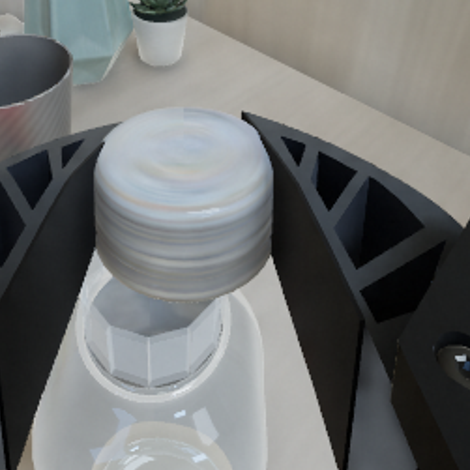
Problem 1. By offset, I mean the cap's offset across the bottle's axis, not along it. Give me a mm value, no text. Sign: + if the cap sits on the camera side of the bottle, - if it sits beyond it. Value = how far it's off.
-2.7

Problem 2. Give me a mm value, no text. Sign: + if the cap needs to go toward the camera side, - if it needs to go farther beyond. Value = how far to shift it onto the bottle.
2.7

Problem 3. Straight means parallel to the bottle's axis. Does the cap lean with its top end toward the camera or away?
away

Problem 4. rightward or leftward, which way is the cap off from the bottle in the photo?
rightward

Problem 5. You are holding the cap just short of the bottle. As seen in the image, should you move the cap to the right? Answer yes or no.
No
